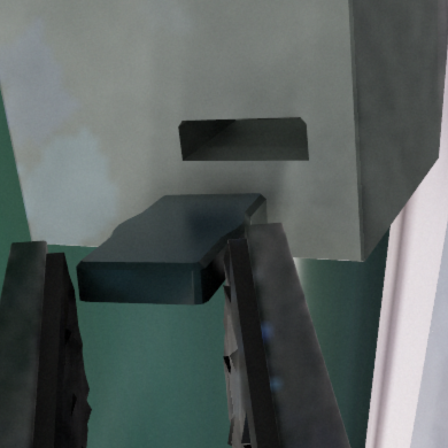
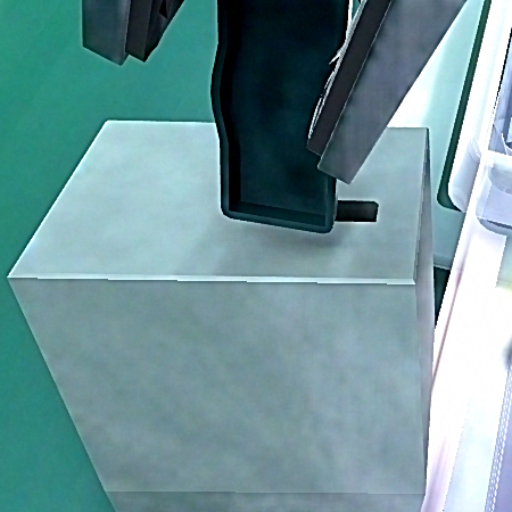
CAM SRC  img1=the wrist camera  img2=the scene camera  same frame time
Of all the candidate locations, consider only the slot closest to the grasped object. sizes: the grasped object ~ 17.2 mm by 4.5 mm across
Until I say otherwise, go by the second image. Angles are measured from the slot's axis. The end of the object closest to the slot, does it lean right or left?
It leans left.
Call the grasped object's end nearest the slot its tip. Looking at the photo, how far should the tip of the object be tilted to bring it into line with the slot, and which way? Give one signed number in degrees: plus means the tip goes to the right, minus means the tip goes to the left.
10°
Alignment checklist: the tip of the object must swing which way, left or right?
right
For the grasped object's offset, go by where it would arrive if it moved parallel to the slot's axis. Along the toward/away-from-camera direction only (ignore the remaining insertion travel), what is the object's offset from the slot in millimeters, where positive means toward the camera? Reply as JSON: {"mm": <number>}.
{"mm": 7.7}
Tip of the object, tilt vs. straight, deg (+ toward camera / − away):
4°
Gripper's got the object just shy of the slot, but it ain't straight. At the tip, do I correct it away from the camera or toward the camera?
Away
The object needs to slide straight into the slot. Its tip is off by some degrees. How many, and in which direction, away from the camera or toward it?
4 degrees, toward the camera.
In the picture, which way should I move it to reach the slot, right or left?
right
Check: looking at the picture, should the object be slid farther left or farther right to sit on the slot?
Farther right
